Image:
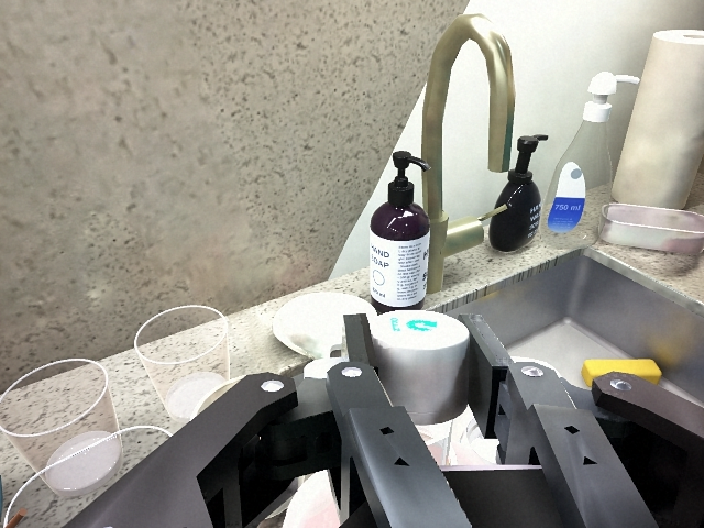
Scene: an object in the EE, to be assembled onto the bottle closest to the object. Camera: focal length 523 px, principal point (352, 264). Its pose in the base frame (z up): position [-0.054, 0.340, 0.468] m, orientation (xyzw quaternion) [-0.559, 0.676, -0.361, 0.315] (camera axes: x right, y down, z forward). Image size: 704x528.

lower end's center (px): (414, 396)
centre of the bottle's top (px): (411, 413)
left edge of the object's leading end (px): (361, 391)
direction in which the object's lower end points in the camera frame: [-0.03, 0.96, 0.27]
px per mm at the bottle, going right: 3.2
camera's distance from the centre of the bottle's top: 17.5 cm
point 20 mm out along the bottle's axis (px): (414, 368)
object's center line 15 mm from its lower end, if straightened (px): (416, 360)
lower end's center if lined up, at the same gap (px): (413, 395)
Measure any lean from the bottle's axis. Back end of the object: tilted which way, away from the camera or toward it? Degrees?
Away from the camera, 17.2°
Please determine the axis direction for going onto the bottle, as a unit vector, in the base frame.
[0.00, 0.00, -1.00]
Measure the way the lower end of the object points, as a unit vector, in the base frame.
[-0.28, 0.10, -0.96]
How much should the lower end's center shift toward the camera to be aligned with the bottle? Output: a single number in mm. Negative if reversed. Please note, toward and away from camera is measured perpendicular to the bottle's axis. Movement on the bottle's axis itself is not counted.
-0.5
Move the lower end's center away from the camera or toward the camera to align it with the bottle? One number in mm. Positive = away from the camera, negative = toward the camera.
0.5
